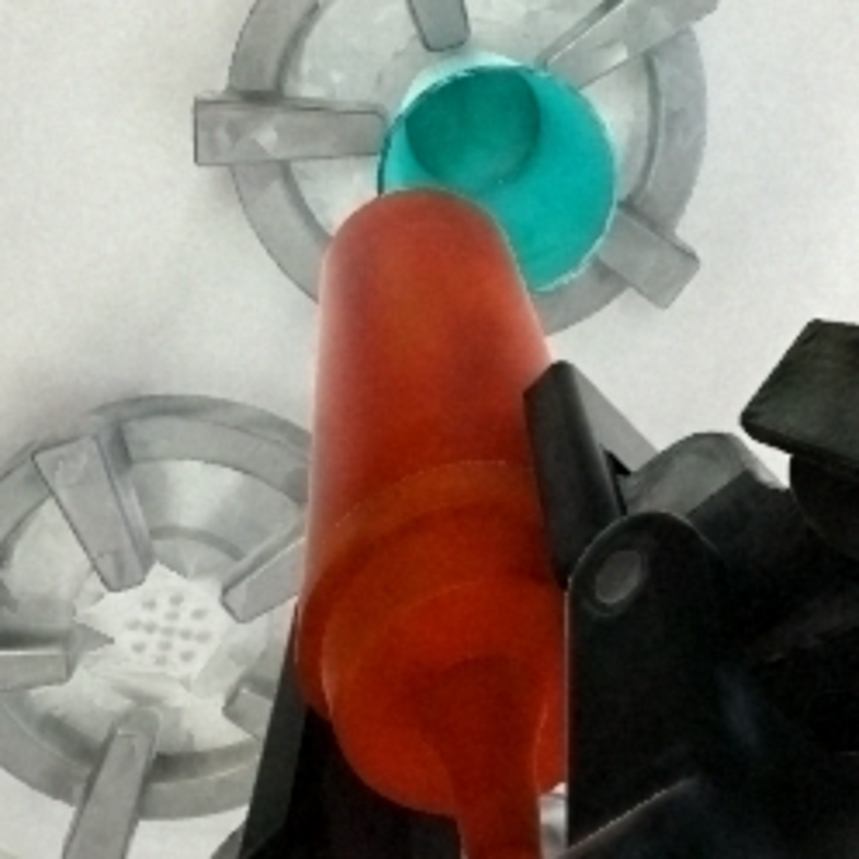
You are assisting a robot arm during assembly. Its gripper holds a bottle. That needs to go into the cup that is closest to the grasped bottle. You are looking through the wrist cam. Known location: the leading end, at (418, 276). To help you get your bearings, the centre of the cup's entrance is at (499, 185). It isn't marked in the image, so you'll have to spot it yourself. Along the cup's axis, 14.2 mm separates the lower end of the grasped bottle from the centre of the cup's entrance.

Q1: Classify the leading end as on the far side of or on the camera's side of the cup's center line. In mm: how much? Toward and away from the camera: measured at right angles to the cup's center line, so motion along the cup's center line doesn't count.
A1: 9.6 mm to the far side
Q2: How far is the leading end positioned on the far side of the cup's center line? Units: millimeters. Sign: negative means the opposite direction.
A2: +9.6
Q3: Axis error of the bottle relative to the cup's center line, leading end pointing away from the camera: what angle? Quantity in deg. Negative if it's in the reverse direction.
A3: -4
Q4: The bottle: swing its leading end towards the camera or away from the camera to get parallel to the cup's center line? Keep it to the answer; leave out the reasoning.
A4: Away
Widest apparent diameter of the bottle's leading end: 193 px
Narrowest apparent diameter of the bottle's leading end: 177 px
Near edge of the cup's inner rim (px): (475, 72)
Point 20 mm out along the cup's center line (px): (511, 213)
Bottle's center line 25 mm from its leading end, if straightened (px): (422, 330)
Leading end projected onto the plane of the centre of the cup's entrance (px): (417, 251)
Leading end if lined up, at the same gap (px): (507, 204)
